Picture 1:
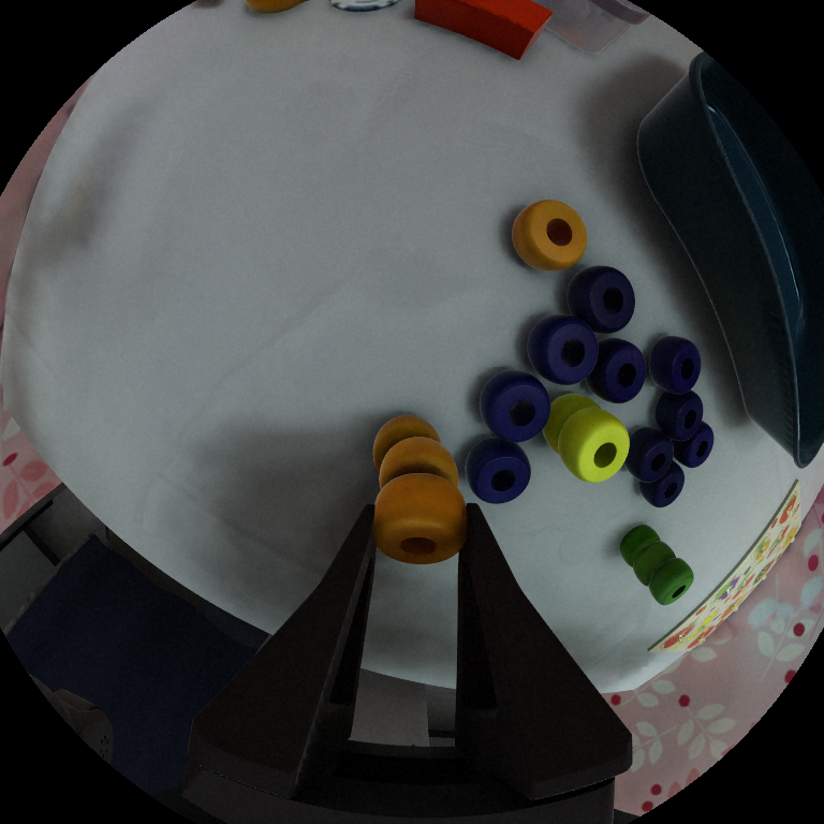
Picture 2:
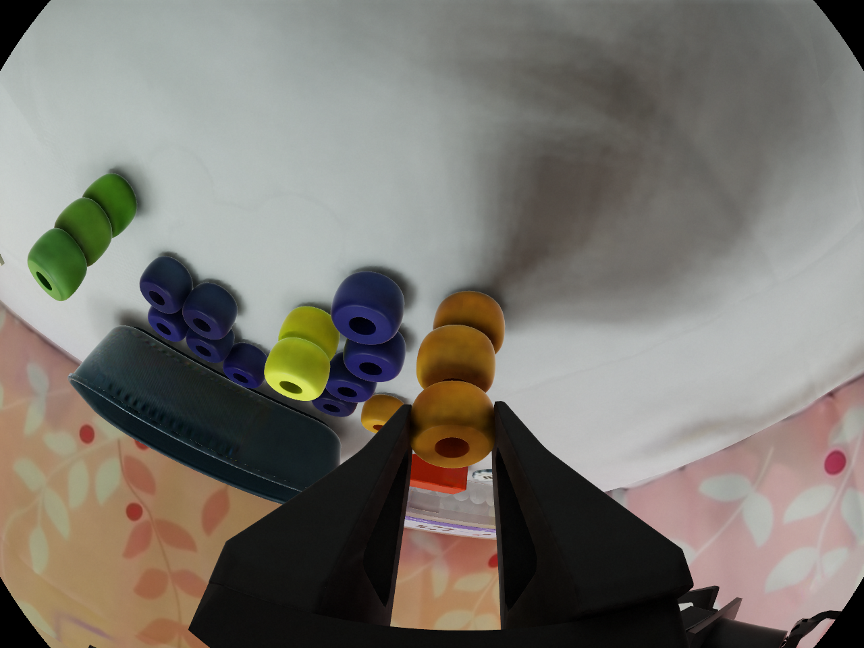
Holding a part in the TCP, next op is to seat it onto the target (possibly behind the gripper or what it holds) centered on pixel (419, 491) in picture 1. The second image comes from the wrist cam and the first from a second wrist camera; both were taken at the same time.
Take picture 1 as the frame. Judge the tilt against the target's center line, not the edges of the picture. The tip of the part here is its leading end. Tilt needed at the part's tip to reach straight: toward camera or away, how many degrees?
Away, 16°
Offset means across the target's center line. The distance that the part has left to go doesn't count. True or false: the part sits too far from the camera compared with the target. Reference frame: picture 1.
False
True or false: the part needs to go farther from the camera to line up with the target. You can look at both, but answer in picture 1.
True
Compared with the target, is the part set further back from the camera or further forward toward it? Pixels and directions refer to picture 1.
Further forward
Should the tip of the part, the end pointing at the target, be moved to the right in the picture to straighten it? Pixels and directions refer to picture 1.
No
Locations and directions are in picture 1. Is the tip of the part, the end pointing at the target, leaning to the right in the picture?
Yes
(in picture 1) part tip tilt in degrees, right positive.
6
